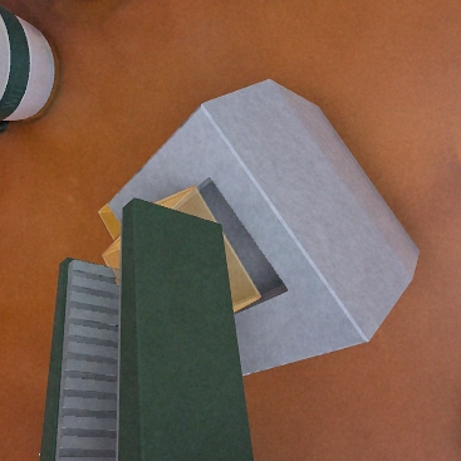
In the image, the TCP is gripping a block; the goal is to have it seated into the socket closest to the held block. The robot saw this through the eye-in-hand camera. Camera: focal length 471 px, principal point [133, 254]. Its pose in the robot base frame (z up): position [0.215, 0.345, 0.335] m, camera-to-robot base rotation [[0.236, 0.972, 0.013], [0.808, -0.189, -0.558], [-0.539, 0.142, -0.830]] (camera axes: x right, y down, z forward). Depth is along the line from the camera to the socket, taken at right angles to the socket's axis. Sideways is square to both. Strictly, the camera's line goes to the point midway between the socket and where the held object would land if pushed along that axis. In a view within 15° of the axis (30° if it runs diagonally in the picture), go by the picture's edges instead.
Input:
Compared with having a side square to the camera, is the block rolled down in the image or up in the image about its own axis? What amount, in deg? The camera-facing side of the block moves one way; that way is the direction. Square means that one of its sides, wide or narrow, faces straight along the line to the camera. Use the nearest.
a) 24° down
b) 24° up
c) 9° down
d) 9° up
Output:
d
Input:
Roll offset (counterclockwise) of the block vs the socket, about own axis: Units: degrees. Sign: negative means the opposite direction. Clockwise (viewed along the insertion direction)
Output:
3
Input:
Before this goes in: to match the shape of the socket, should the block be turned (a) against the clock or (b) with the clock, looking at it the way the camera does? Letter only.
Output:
b
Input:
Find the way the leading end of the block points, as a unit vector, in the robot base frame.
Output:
[-0.08, 0.33, -0.94]
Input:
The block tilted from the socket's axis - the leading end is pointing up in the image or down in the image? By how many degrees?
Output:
Down, 9°
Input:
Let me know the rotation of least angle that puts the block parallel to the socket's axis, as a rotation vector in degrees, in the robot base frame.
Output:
[-2, 8, 3]
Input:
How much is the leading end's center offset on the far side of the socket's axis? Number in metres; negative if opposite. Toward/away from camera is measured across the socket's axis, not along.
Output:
0.002
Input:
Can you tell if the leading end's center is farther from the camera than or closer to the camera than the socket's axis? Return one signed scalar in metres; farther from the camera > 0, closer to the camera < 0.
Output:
0.002
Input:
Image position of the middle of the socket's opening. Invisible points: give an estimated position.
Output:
[209, 257]
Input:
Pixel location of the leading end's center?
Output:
[194, 264]
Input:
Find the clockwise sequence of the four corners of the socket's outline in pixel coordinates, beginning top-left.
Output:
[144, 230], [209, 176], [289, 290], [209, 325]
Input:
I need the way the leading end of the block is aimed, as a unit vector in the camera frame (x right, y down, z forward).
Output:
[0.75, -0.27, 0.60]
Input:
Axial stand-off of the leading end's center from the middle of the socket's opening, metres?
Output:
0.003 m
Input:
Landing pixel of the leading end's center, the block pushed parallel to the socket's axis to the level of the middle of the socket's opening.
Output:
[201, 258]
